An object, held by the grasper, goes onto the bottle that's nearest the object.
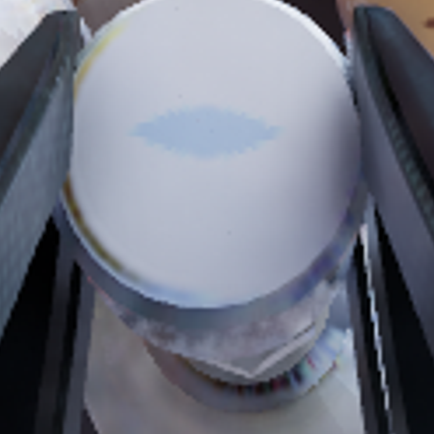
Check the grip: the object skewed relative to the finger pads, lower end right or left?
right
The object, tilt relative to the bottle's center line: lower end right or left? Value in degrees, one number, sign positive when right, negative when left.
0
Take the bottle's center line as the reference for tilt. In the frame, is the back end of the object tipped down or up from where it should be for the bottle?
up
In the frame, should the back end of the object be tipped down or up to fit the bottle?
down
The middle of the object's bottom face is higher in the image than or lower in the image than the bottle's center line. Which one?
higher
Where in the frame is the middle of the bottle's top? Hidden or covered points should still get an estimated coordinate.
[236, 254]
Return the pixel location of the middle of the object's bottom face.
[217, 188]
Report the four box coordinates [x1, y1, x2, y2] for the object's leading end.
[74, 48, 362, 361]
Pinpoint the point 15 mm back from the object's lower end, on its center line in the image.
[207, 143]
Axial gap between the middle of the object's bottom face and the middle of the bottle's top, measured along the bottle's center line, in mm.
Unclear when looking along the axis: about 28 to 42 mm. A look from the side would settle it.
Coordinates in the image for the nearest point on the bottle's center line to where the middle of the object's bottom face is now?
[222, 203]
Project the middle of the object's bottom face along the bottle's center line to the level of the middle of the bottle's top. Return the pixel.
[231, 241]
